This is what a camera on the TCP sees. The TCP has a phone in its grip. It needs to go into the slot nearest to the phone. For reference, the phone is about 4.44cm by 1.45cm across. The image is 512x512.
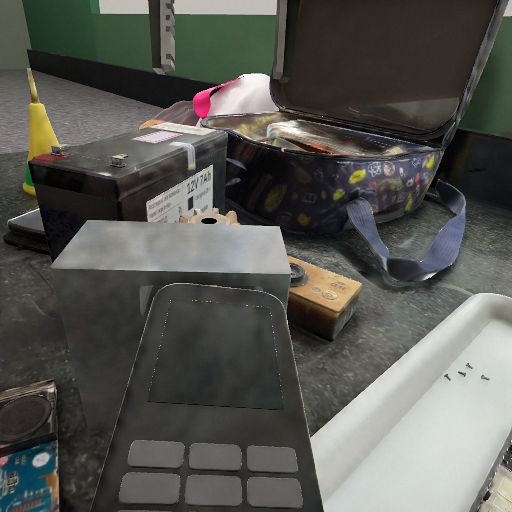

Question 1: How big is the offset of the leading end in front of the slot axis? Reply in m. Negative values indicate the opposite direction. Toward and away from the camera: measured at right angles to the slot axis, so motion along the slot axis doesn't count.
0.0076
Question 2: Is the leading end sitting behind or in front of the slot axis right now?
in front
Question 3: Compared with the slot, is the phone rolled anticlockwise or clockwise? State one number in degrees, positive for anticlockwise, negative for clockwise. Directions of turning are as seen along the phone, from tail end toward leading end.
-6.7
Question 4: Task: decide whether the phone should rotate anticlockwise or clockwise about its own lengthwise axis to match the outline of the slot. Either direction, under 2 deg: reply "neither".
anticlockwise
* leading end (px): (219, 300)
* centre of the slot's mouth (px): (201, 302)
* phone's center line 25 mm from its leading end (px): (217, 350)
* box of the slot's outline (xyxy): [137, 283, 263, 321]
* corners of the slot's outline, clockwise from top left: (137, 283), (263, 286), (260, 321), (141, 320)
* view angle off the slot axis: 36.6 deg
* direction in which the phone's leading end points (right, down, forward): [-0.06, -0.49, 0.87]
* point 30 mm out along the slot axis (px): (195, 359)
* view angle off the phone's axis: 36.3 deg
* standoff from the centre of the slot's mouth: 0.0084 m
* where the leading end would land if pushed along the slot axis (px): (220, 287)
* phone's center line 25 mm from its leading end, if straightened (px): (217, 349)
